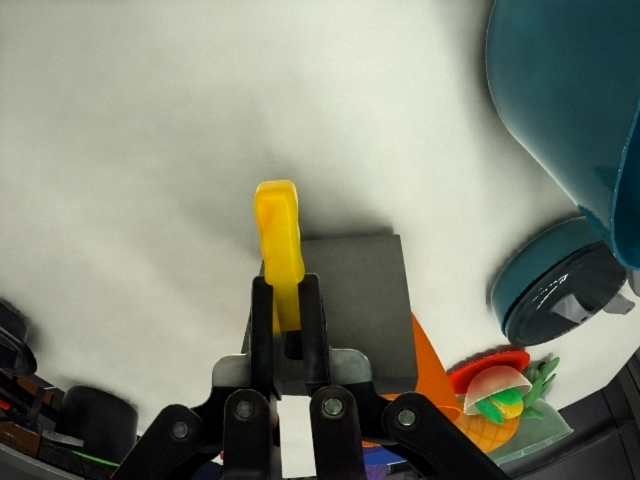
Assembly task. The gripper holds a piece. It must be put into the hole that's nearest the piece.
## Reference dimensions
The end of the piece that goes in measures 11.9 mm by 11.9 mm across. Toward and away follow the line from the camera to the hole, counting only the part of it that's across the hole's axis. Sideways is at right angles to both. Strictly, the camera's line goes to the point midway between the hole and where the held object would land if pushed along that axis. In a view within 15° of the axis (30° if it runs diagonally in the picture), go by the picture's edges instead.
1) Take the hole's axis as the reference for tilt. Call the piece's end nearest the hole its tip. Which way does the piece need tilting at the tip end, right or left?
Right
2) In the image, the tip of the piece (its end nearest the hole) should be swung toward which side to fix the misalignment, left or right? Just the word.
right
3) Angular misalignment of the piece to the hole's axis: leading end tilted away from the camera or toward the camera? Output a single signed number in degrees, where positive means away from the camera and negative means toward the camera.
-10
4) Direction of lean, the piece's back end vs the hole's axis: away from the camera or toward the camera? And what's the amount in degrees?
away, 10 deg
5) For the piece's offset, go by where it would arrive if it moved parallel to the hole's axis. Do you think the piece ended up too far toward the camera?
No
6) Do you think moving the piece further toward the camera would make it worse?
No
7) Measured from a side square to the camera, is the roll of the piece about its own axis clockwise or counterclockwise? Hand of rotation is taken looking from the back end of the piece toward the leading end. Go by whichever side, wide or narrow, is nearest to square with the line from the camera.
clockwise
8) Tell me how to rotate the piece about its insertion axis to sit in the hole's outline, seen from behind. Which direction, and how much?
Clockwise, 8 degrees
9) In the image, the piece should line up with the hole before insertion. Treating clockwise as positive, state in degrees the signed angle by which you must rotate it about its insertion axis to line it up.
+8°
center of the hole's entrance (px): [305, 341]
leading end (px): [291, 322]
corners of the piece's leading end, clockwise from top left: [277, 313], [305, 311], [306, 332], [276, 333]
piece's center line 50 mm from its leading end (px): [276, 195]
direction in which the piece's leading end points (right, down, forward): [0.04, 0.87, 0.50]
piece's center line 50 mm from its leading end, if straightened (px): [251, 217]
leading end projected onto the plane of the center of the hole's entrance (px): [297, 337]
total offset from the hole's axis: 3.7 mm
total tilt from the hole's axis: 14 deg
